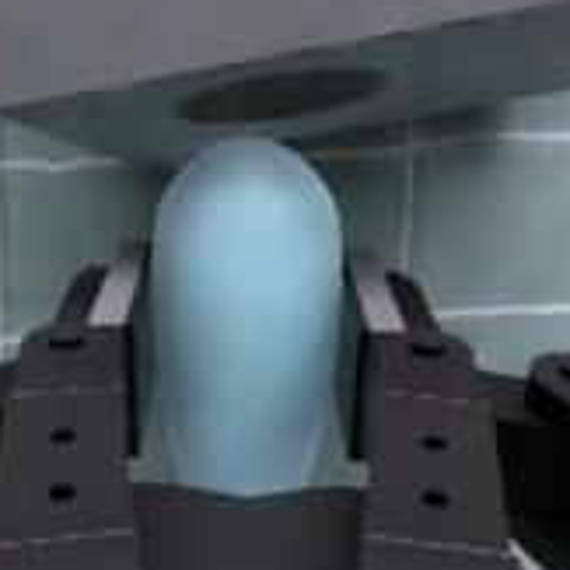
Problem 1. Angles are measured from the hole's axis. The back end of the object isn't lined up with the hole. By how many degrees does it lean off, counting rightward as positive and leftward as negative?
-8.5°
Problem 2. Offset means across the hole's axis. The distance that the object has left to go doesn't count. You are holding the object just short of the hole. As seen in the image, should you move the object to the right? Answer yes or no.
Yes
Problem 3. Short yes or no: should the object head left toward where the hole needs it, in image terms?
No
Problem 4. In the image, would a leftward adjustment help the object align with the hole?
No
